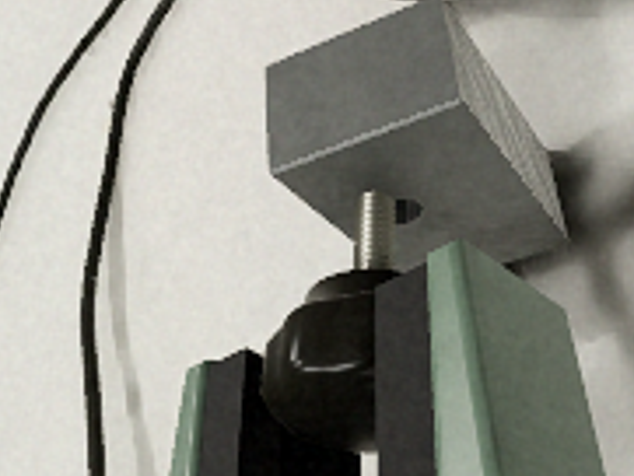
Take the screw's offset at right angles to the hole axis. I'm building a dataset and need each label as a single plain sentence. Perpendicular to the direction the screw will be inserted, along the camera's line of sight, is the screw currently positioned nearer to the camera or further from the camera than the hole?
It is positioned nearer to the camera.
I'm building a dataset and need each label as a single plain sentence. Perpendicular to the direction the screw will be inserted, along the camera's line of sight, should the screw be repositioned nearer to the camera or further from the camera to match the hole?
It should be repositioned further from the camera.
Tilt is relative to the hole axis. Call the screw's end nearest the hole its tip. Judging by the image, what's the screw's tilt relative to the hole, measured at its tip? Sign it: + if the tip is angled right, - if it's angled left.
6°
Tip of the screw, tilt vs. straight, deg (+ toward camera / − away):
-8°
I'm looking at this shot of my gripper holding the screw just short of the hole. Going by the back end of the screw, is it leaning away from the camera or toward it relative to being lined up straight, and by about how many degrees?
Toward the camera, 8°
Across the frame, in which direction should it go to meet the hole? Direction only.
right
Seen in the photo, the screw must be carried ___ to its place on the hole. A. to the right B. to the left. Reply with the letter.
A
